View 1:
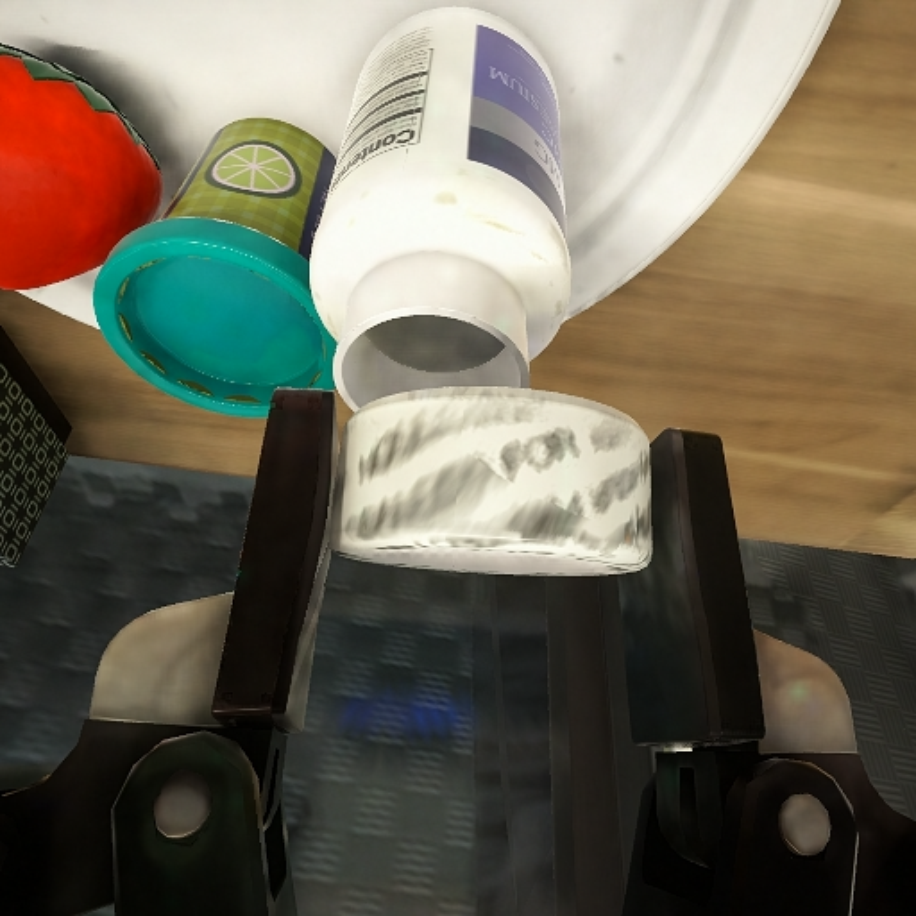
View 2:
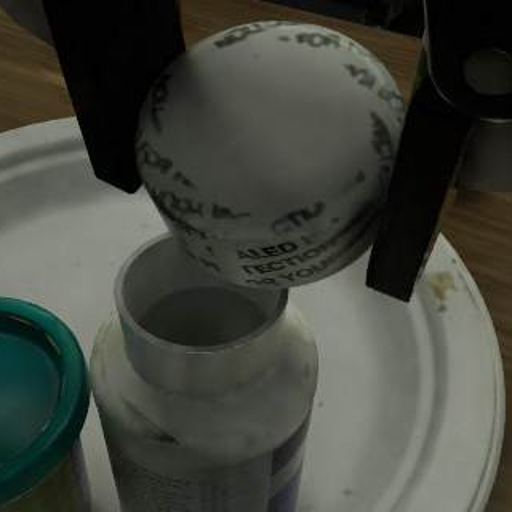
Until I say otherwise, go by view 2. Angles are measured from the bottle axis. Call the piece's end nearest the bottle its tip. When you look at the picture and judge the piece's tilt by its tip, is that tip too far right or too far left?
The tip is too far right.
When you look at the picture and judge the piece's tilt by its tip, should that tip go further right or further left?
The tip should go further left.
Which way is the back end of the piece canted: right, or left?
It's canted left.
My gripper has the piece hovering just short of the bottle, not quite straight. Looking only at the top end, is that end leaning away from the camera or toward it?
Toward the camera.
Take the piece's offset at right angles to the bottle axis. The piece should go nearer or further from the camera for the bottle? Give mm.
Nearer, 6.5 mm.
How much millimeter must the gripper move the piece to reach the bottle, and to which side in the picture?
12.6 mm to the left
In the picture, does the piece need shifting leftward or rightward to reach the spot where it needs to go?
It needs shifting leftward.
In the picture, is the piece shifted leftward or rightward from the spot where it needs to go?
It's shifted rightward.
